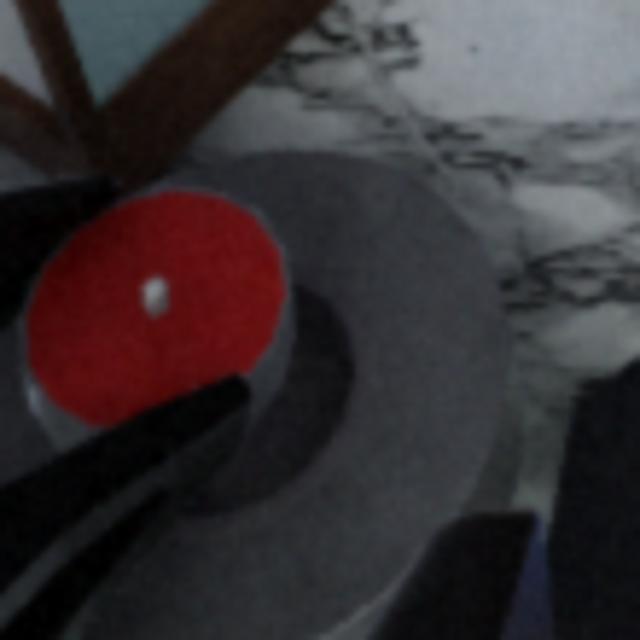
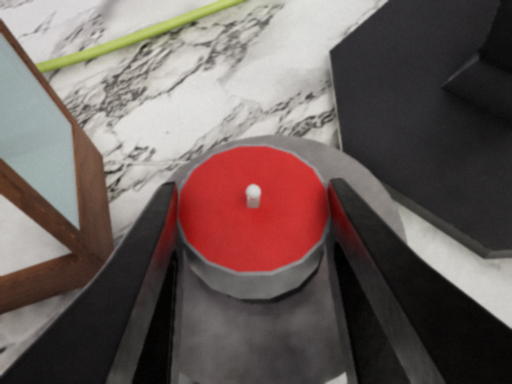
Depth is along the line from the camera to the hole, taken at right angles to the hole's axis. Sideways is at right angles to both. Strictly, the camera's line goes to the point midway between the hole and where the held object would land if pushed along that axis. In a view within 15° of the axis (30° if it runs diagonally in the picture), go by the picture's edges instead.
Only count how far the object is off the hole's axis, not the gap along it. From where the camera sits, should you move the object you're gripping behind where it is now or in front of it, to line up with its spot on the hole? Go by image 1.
Behind
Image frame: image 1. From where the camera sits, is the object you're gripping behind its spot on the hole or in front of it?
In front
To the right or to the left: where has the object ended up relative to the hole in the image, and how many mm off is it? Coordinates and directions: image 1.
To the left, 6.5 mm
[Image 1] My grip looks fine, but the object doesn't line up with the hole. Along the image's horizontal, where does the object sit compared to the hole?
To the left of it.
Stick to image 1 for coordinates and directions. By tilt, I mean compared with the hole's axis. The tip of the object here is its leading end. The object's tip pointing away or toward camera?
away
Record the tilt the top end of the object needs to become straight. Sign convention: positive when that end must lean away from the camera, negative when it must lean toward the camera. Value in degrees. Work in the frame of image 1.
7°
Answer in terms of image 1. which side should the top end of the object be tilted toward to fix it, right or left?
left
